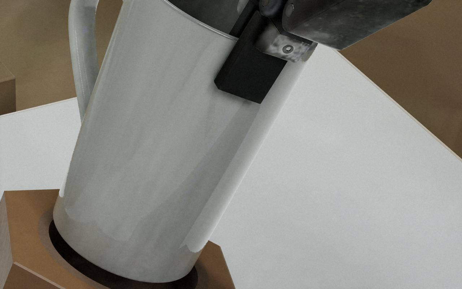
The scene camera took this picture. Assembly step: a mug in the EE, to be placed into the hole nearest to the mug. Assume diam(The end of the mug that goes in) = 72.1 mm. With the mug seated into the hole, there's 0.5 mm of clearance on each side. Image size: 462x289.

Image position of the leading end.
(124, 236)
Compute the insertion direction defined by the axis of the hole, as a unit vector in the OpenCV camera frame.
[-0.38, 0.85, 0.36]
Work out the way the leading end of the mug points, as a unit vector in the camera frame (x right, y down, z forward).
[-0.39, 0.82, 0.42]
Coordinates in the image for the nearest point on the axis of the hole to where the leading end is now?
(127, 244)
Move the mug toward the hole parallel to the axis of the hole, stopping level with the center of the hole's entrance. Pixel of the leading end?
(120, 244)
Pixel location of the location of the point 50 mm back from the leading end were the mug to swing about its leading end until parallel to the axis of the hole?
(163, 143)
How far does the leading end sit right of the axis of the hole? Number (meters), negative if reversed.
-0.0031
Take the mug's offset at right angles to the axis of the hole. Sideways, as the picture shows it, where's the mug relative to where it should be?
Too far left
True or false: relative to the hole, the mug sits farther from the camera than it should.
True
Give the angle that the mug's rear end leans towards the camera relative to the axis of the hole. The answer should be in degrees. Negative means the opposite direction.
3
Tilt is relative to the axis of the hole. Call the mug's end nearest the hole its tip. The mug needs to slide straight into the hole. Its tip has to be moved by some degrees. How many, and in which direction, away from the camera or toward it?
3 degrees, toward the camera.
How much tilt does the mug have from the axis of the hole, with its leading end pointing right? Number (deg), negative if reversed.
-1
